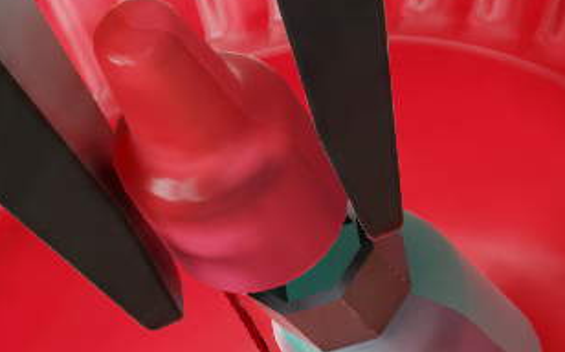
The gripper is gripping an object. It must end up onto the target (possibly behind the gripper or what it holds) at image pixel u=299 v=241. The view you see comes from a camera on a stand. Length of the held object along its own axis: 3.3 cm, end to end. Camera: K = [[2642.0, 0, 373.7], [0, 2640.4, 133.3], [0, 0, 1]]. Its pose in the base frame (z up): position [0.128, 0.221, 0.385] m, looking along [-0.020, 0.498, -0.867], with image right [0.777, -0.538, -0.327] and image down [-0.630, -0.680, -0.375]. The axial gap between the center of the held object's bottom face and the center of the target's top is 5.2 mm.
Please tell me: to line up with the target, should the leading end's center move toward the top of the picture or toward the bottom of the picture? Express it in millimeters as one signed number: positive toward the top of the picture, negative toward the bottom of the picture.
-1.7

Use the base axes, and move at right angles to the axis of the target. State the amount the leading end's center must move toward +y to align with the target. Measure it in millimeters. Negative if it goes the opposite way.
-3.0

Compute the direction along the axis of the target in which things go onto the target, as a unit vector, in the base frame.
[0.00, 0.00, -1.00]

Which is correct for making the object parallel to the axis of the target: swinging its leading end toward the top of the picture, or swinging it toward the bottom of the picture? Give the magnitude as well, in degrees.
up, 12.9°

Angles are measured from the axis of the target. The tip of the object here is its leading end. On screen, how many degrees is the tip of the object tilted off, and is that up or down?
12.9°, down

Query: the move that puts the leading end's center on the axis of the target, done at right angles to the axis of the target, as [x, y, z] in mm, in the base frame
[1.2, -3.0, 0.0]

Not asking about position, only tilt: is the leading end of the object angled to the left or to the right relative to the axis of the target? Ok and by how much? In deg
left, 0.8°

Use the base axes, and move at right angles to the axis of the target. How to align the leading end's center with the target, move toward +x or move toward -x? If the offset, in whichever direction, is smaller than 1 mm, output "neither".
+x

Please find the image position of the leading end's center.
(259,213)

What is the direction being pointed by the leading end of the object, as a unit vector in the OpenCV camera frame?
[0.31, 0.57, 0.76]

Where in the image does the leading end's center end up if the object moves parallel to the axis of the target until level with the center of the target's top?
(276,229)

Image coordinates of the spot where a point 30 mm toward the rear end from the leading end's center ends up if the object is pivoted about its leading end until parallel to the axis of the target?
(146,105)
